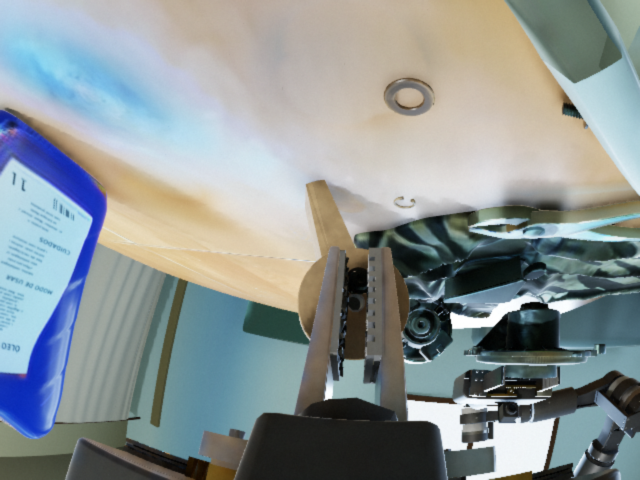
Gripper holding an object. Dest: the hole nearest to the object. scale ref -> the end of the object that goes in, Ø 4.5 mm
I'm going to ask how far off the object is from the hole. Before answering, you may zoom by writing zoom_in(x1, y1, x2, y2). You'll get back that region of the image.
zoom_in(320, 250, 420, 350)
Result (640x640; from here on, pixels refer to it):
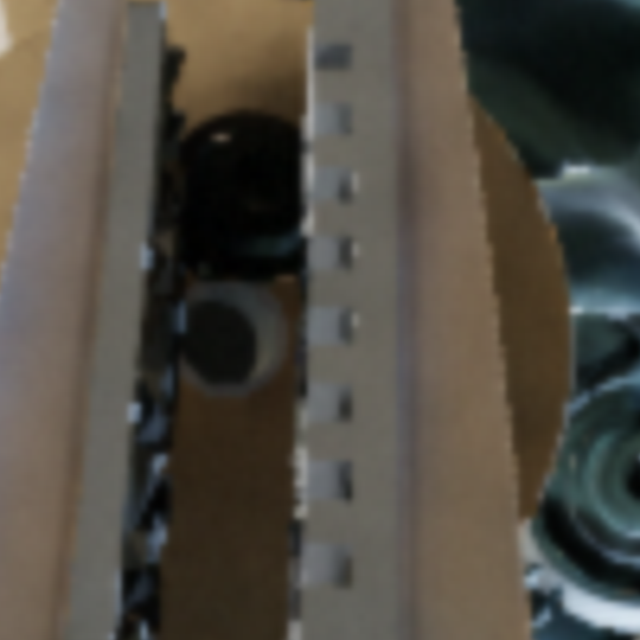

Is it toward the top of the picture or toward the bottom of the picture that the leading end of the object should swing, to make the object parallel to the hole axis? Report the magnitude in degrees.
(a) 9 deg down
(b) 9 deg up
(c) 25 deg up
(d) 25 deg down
b

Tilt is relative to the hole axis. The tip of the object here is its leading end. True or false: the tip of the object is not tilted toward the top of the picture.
True

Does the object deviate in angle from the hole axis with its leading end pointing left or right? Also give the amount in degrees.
5 deg left

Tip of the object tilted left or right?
Left

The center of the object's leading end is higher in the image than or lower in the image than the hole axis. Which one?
Higher

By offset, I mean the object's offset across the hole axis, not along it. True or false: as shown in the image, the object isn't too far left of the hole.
False

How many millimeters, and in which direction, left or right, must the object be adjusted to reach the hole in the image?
3.6 mm, right
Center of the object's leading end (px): (213, 248)
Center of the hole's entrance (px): (227, 335)
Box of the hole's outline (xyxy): [177, 286, 276, 385]
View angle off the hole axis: 12 deg
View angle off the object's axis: 24 deg
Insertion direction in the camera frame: [-0.05, 0.32, 0.95]
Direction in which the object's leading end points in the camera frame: [-0.14, 0.46, 0.87]

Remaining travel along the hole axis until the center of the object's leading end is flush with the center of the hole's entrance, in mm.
Unclear when looking along the axis: about 14 to 29 mm. A look from the side would settle it.
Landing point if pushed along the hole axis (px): (173, 291)
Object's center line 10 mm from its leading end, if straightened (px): (242, 217)
